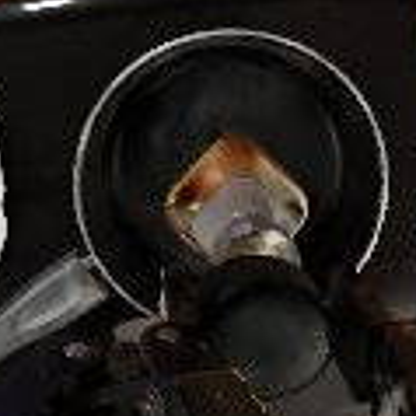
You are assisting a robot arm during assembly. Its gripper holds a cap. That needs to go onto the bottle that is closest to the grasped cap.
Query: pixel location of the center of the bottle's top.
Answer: [258, 267]
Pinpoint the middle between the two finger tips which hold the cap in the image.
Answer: [257, 298]
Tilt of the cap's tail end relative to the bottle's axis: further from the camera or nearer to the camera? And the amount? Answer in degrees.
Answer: Further, 5 degrees
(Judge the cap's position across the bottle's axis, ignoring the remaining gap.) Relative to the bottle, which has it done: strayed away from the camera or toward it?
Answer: toward
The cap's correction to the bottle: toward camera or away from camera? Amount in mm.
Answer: Away from camera, 12 mm.
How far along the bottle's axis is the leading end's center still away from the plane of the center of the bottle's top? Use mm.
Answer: Can't tell exactly from this far: about 65 to 90 mm. A closer look would help.
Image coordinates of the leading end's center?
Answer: [255, 313]
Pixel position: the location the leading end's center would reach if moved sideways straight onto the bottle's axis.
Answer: [283, 343]
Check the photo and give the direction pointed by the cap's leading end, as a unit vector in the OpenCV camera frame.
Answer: [-0.01, -0.37, 0.93]
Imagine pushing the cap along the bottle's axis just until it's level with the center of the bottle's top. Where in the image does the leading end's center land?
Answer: [237, 244]
